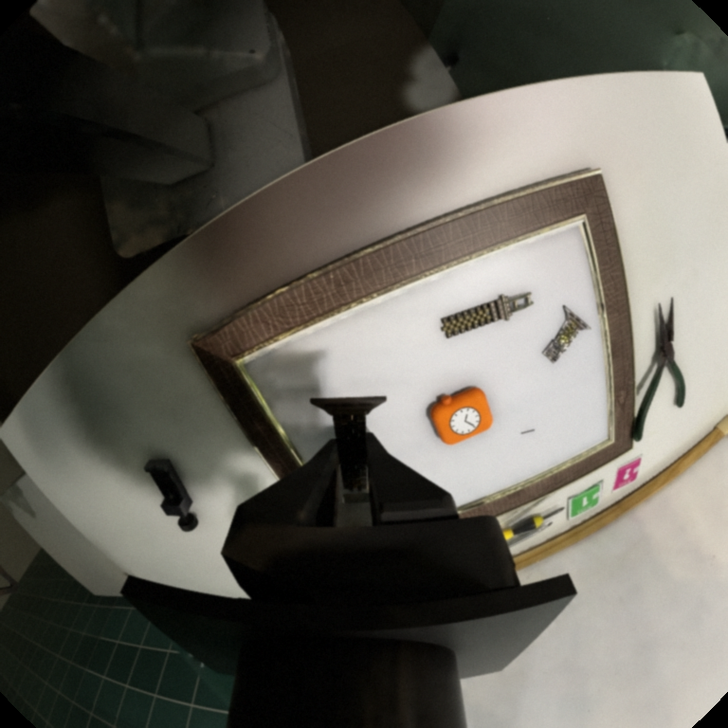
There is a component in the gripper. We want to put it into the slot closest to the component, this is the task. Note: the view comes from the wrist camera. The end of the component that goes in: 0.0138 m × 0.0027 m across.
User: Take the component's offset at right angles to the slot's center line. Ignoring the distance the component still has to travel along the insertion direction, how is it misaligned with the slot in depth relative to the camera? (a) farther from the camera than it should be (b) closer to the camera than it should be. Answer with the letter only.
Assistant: a
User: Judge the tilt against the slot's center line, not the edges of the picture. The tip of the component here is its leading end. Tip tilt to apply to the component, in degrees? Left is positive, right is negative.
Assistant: -2°
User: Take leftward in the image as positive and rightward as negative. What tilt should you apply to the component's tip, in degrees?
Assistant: -2°
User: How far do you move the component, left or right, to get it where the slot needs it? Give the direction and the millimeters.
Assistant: 1.8 mm right
